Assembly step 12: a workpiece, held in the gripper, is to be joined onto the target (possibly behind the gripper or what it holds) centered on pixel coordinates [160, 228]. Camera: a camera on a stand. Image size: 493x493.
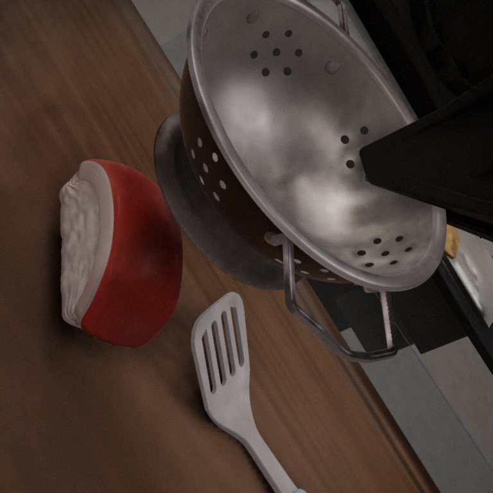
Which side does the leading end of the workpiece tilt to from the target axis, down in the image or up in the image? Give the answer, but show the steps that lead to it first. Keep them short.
Leading end at [234, 198]
30 mm back along its center line: [307, 144]
If it were straight, that would be at [313, 156]
The difference has a component of 13.3 px up in the image
At about 3.64 px/mm, that's 13.3 / 3.64 = 3.7 mm
Its back end leans asin(3.7 / 30) = 7° that way, so its leading end points down in the image
Answer: down
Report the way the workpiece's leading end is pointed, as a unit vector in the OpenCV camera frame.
[-0.67, 0.48, 0.56]
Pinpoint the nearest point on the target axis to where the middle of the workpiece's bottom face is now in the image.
[229, 190]
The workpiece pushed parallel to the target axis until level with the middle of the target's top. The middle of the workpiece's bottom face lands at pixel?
[164, 236]
